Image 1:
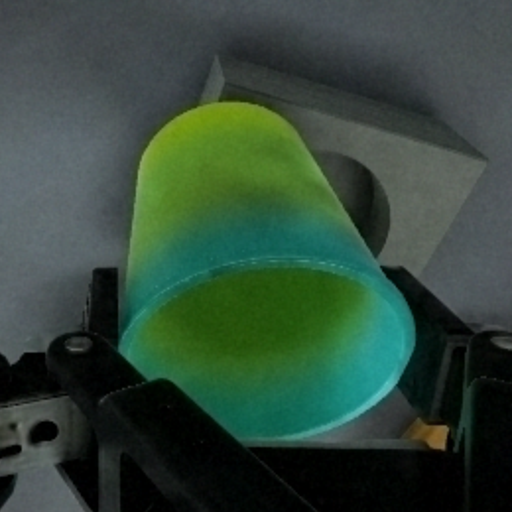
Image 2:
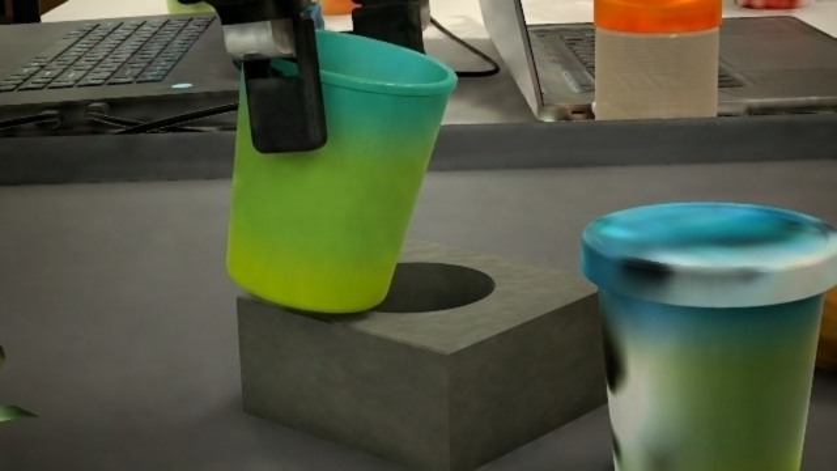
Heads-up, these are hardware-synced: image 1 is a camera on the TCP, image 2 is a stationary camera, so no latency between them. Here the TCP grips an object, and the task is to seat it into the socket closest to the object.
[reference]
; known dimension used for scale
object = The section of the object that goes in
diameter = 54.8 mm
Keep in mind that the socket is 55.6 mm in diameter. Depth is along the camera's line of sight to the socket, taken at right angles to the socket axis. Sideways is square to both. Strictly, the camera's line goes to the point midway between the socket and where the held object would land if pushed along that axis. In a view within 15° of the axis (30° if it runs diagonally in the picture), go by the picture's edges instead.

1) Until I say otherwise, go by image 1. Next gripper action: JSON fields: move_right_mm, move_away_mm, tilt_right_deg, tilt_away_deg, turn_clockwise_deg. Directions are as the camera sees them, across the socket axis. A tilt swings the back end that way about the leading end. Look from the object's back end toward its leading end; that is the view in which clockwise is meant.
{"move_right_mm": 19.6, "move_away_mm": 31.4, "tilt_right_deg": 1, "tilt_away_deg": -13, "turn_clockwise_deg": 0}
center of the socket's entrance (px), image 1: (303, 229)
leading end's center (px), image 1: (220, 173)
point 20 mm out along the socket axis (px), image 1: (315, 258)
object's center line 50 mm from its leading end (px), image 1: (244, 287)
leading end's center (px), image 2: (305, 283)
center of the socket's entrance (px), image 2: (410, 286)
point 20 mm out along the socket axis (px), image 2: (408, 227)
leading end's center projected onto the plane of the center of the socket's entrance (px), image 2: (307, 305)
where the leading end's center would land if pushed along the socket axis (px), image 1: (219, 164)
